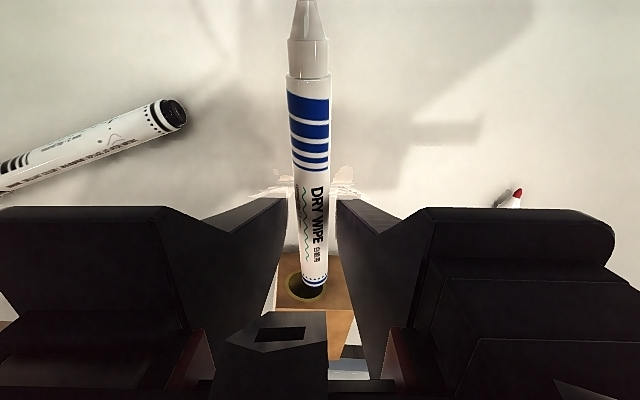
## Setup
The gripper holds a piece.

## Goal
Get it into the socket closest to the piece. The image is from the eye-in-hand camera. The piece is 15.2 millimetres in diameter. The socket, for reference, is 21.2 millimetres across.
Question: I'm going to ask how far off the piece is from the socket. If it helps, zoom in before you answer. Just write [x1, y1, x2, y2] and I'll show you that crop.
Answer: [230, 160, 380, 310]
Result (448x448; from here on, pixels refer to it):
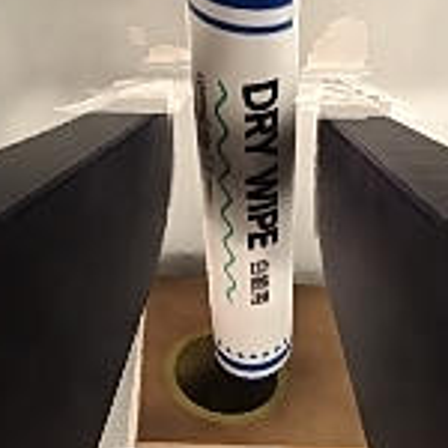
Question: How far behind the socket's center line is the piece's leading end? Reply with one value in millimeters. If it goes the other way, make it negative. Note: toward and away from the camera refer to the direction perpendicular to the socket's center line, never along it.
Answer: 1
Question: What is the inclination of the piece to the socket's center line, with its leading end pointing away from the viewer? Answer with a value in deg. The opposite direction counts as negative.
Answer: 13.9
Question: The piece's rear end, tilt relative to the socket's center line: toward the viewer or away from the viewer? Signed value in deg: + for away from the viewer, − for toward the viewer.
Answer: -13.9
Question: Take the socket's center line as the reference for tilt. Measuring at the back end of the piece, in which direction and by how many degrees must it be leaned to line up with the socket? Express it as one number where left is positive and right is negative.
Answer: -8.3°
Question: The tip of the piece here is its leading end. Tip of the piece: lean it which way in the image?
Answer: Left
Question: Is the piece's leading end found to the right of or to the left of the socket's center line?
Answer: right
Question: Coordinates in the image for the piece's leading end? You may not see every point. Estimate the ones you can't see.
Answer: (253,356)
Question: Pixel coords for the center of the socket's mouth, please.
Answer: (226,371)
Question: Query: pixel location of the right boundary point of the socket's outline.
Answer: (277,382)
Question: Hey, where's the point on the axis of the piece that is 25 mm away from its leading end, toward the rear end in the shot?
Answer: (250,277)
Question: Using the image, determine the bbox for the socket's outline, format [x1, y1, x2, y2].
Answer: [174, 334, 277, 414]
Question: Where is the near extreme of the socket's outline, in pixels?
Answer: (216,412)
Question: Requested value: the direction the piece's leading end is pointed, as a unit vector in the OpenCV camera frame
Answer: [0.00, 0.78, 0.63]
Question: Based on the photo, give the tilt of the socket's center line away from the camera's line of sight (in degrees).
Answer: 44.5
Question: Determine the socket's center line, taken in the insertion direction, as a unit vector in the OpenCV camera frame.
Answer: [-0.17, 0.88, 0.43]
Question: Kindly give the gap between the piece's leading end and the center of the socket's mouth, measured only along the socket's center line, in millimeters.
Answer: 4
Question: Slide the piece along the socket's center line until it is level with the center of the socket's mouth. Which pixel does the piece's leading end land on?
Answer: (249,373)
